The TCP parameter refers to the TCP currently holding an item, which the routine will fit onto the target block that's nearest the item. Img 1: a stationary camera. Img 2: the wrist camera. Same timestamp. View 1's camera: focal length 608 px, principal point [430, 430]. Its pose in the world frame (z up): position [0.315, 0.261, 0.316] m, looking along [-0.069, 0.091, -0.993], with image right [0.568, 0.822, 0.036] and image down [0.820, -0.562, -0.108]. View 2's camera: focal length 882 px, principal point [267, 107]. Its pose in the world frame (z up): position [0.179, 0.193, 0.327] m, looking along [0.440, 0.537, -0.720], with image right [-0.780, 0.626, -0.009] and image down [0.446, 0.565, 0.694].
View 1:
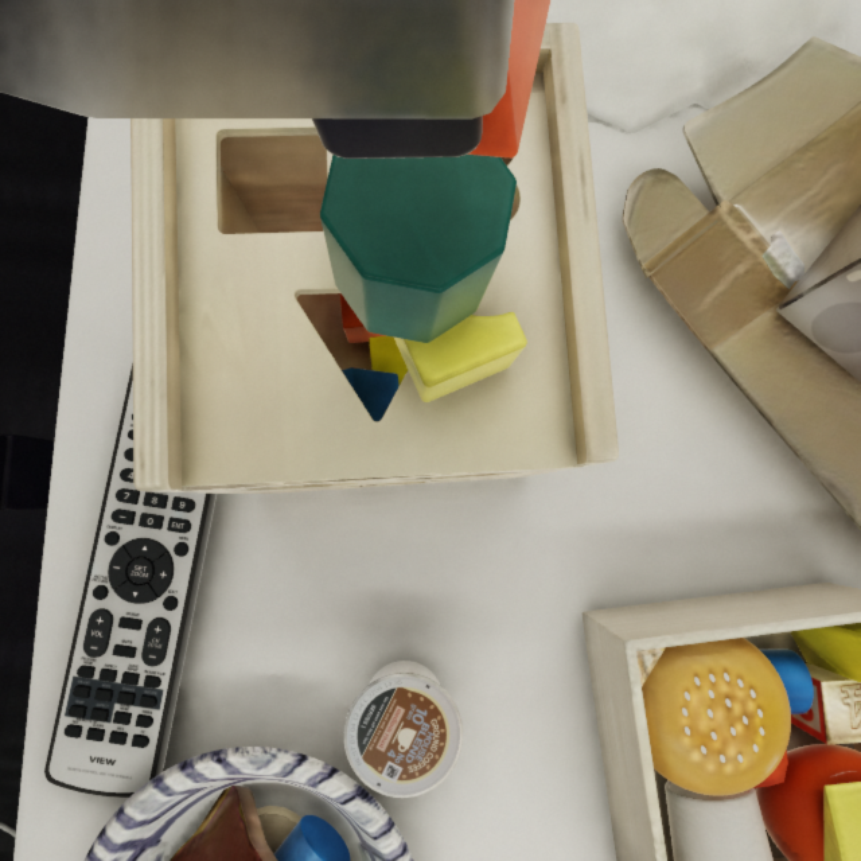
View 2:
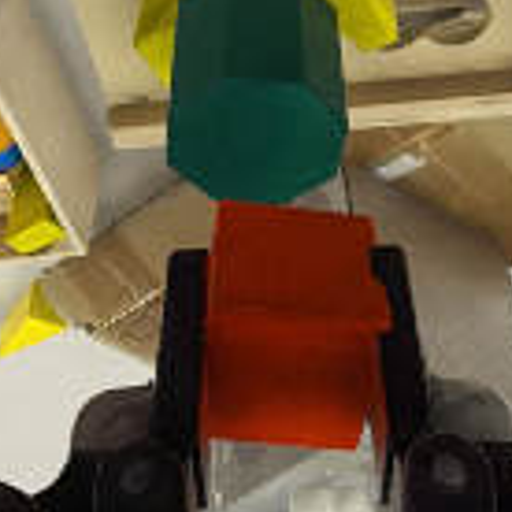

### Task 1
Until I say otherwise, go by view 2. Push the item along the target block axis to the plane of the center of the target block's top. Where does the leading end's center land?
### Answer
[283, 155]
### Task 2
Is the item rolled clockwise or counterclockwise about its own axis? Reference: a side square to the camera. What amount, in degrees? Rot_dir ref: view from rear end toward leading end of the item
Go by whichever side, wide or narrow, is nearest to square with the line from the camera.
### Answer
Clockwise, 10°
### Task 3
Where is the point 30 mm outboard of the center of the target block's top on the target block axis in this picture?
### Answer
[252, 264]
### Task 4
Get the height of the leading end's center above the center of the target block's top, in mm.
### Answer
29.1 mm
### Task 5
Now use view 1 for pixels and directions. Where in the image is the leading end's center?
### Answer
[440, 68]
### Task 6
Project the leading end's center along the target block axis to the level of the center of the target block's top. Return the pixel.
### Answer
[432, 168]
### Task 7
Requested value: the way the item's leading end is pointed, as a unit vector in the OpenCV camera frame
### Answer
[0.20, 0.14, 0.97]
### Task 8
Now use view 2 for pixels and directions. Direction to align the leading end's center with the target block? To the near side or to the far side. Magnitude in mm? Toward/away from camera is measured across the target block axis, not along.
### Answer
Near side, 2.3 mm
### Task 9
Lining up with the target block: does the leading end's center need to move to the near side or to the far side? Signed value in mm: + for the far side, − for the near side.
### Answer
-2.3
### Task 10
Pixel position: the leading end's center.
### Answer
[284, 268]
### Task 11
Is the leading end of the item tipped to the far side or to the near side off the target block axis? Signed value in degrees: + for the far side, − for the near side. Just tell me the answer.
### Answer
14
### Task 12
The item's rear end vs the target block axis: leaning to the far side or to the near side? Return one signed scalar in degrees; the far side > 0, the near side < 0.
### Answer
-14
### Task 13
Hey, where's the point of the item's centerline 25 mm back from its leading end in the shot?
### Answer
[287, 368]
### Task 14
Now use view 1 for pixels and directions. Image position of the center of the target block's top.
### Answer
[419, 195]
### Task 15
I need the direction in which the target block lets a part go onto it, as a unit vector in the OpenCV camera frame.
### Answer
[-0.04, 0.11, 0.99]
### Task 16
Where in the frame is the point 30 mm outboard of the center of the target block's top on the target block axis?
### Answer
[422, 98]
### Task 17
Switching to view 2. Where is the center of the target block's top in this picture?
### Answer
[255, 148]
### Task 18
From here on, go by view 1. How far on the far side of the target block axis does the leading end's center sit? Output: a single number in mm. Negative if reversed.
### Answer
5.9
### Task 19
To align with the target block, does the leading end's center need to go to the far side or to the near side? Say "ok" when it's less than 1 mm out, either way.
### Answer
Near side
